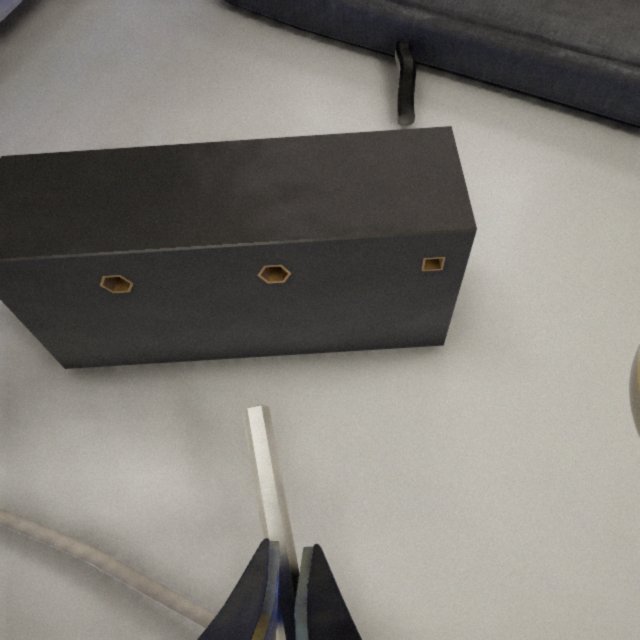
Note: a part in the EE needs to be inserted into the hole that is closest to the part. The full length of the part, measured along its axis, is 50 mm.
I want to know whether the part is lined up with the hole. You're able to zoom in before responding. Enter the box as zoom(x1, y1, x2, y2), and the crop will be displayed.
zoom(70, 210, 440, 580)
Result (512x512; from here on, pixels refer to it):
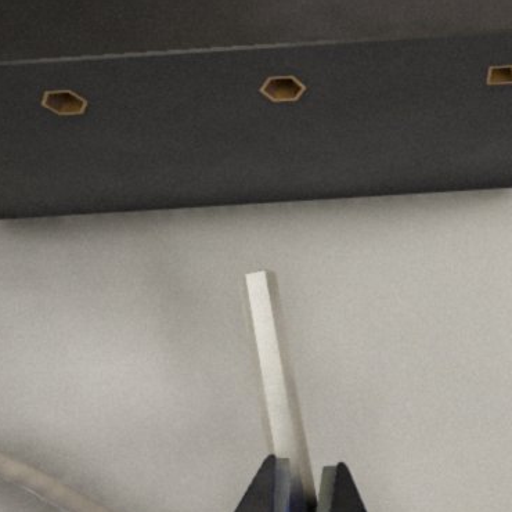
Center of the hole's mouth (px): [282, 89]
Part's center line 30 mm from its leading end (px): [295, 496]
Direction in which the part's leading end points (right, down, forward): [-0.21, -0.91, 0.37]
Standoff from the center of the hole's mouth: 0.031 m
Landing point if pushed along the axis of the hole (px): [259, 102]
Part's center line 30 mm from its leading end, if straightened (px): [253, 498]
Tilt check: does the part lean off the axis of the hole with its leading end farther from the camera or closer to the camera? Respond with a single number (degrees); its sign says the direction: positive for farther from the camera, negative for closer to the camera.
-9
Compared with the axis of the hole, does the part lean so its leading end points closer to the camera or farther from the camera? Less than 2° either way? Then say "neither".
Closer
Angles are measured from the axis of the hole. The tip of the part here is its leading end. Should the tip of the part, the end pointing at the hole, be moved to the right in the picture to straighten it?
Yes
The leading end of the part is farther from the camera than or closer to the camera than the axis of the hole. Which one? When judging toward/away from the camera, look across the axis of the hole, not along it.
Farther
